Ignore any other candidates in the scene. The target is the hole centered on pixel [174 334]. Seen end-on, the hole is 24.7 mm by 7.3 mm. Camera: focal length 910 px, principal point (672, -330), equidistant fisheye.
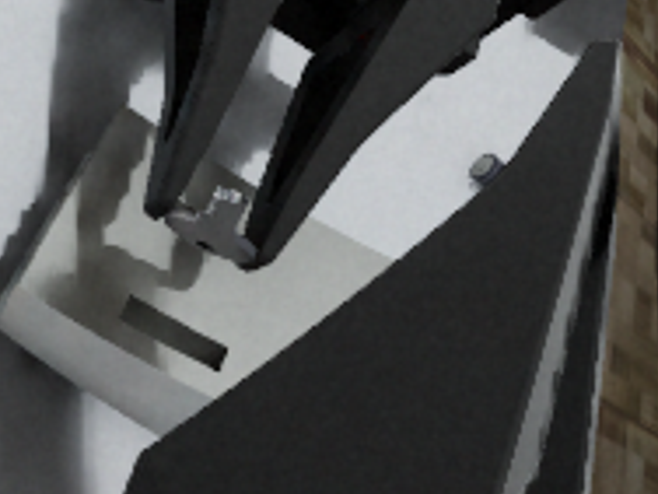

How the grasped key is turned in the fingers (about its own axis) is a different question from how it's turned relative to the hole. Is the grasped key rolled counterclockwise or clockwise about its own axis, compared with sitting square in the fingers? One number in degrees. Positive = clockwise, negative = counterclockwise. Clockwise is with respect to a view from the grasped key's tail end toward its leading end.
-1
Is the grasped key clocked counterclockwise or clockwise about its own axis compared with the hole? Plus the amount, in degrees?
Counterclockwise, 2°
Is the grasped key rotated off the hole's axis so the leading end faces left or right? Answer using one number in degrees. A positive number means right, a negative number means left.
5
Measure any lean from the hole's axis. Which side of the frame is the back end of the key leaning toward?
Left
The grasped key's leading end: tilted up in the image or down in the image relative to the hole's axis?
Up
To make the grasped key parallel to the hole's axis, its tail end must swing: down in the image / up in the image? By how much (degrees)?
Up, 14°
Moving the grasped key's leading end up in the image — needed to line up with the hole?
No
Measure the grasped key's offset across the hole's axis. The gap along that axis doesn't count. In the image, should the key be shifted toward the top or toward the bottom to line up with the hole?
Toward the bottom
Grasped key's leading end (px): (204, 246)
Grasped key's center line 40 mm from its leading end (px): (233, 199)
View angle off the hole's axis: 24°
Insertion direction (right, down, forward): [-0.62, 0.74, 0.25]
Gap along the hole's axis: 29.1 mm
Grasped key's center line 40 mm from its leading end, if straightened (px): (273, 167)
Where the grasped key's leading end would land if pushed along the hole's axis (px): (167, 288)
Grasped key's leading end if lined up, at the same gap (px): (212, 296)
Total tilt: 15°
